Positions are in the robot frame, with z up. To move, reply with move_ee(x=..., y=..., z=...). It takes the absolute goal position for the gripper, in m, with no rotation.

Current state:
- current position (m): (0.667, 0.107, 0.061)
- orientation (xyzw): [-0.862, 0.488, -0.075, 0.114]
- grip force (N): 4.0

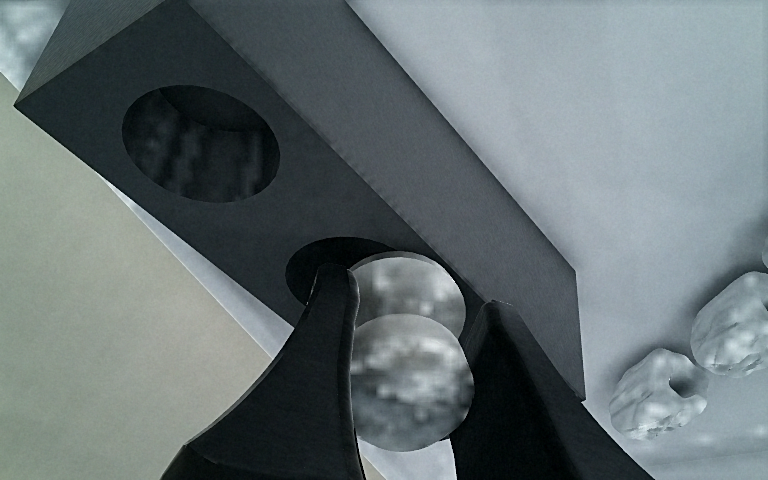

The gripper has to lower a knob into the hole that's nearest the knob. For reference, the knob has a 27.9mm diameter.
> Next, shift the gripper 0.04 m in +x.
move_ee(x=0.707, y=0.107, z=0.061)
